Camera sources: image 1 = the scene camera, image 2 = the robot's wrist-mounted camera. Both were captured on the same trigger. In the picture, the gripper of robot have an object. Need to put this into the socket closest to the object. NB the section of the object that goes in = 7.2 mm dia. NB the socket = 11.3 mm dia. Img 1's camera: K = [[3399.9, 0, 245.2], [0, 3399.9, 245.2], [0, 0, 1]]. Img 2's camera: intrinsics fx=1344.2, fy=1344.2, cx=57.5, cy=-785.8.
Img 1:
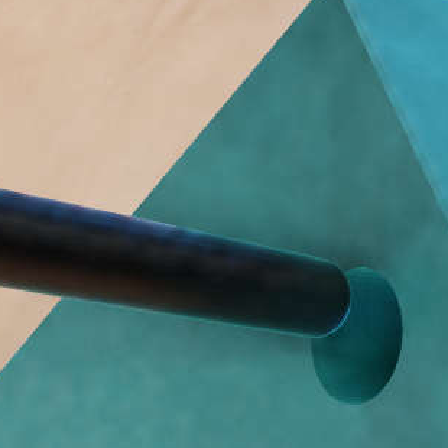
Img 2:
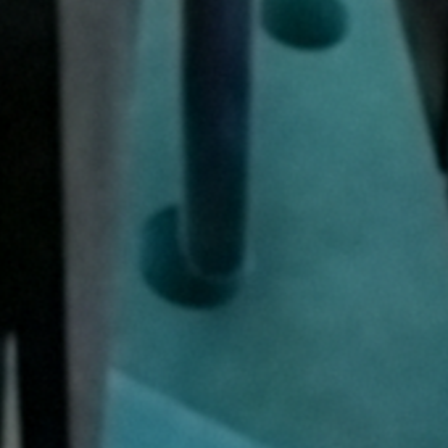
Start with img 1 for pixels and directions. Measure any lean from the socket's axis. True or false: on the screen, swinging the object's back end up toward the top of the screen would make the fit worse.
True
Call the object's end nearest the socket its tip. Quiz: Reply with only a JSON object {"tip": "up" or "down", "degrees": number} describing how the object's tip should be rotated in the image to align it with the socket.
{"tip": "up", "degrees": 3}
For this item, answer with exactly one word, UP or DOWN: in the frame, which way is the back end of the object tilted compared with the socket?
UP
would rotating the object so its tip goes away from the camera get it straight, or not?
no
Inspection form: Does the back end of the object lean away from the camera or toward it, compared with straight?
The back end leans 2° toward the camera.
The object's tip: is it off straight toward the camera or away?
Away, by 2°.
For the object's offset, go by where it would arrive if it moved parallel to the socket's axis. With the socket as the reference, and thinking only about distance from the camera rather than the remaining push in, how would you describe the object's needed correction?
Closer to the camera
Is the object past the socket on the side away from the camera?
Yes
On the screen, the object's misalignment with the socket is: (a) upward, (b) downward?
(a) upward
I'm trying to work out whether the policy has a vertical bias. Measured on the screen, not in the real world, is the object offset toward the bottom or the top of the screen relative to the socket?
Top
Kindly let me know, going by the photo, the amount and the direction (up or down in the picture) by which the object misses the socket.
Up, 3 mm
